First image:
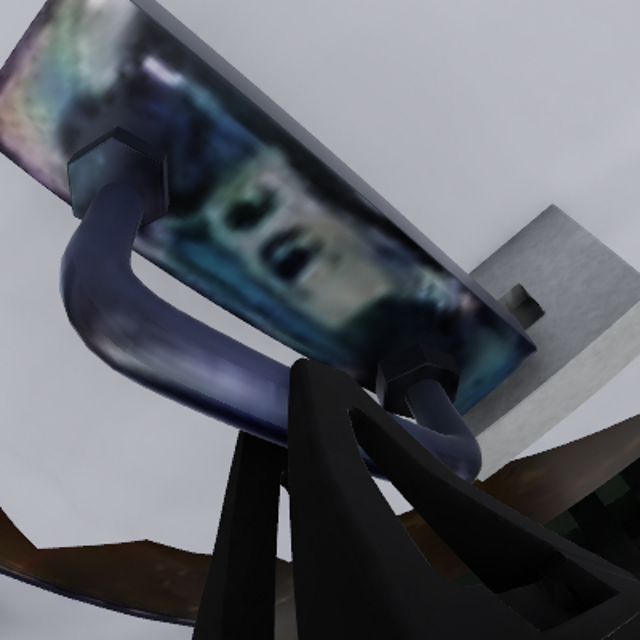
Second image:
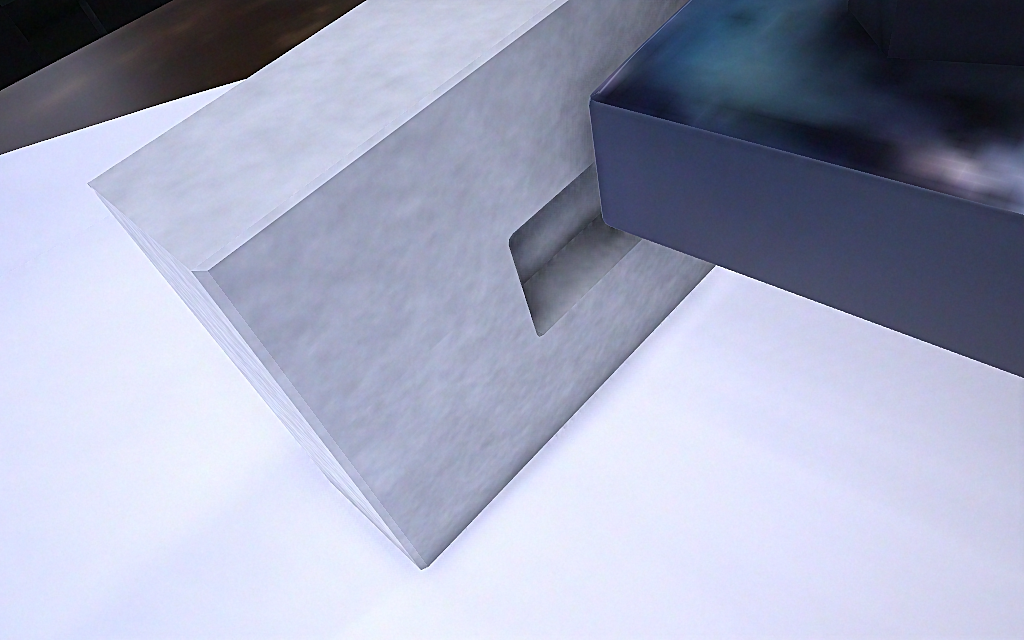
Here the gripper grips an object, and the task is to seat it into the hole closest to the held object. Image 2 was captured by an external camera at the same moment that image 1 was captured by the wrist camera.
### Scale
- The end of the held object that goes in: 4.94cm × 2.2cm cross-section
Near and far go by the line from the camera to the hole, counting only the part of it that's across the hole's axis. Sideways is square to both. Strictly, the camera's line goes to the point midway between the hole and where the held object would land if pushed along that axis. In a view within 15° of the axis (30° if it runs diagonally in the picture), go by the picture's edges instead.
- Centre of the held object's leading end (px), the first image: [482, 373]
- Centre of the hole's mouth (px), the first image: [486, 335]
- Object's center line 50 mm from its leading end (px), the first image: [397, 318]
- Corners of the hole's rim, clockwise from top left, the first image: [430, 355], [518, 282], [546, 312], [451, 390]
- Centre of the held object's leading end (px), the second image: [676, 76]
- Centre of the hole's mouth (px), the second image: [624, 199]
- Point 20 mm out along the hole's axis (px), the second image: [724, 241]
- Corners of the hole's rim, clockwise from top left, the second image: [506, 238], [709, 59], [713, 169], [538, 339]
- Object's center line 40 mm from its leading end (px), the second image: [958, 134]
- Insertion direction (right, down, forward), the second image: [-0.70, -0.42, 0.58]
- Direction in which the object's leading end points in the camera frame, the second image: [-0.78, -0.35, 0.51]
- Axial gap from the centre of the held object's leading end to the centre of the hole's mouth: 5 mm
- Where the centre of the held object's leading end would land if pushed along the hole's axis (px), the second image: [648, 68]
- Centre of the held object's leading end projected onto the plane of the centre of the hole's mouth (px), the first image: [489, 378]
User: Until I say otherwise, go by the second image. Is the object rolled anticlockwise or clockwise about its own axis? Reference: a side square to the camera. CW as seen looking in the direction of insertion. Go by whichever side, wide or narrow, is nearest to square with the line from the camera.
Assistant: Anticlockwise
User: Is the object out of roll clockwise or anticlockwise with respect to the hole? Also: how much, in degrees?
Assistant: Clockwise, 2.6 degrees
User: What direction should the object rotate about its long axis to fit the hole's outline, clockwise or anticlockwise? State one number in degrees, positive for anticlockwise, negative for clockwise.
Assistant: 2.6
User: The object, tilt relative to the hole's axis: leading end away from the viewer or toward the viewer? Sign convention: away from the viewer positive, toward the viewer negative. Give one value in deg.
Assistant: -6.2
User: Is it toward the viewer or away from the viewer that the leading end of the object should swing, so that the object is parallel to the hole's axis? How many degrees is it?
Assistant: Away, 6.2 degrees
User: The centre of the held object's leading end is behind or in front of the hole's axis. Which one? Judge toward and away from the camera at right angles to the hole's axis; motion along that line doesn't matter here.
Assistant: In front
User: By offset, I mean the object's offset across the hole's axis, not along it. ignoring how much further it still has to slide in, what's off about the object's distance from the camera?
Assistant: it's too close
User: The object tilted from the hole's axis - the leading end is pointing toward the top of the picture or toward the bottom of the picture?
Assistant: Down
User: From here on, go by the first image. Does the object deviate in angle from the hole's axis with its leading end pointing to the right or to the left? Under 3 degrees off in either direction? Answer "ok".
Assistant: Right
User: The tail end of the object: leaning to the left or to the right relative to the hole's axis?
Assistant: Left
